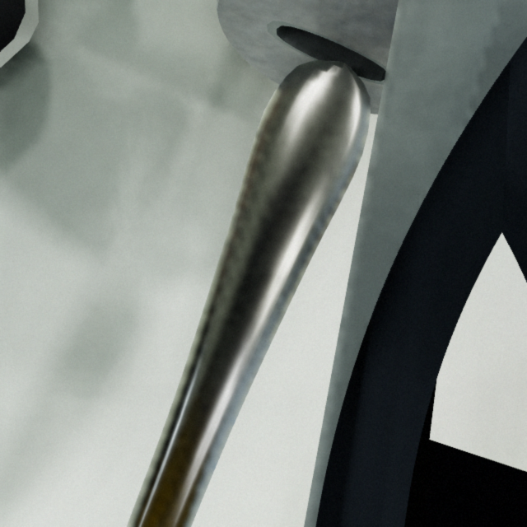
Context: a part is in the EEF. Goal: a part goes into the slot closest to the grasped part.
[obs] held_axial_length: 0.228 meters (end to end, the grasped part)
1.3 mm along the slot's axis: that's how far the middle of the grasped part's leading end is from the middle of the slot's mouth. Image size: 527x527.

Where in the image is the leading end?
(340, 66)

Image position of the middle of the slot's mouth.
(332, 54)

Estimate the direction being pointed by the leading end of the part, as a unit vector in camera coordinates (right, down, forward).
[0.36, -0.93, 0.03]

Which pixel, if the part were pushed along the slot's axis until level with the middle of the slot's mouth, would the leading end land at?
(342, 58)

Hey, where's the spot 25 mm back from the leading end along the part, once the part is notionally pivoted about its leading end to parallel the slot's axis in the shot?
(288, 213)

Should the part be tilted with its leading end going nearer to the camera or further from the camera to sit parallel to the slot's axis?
Further

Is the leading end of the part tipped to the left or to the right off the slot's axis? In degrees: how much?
Right, 1°

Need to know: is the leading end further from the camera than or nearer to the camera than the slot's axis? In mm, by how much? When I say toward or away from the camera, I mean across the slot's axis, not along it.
Further, 0.2 mm

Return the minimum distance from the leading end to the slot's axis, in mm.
1.7 mm
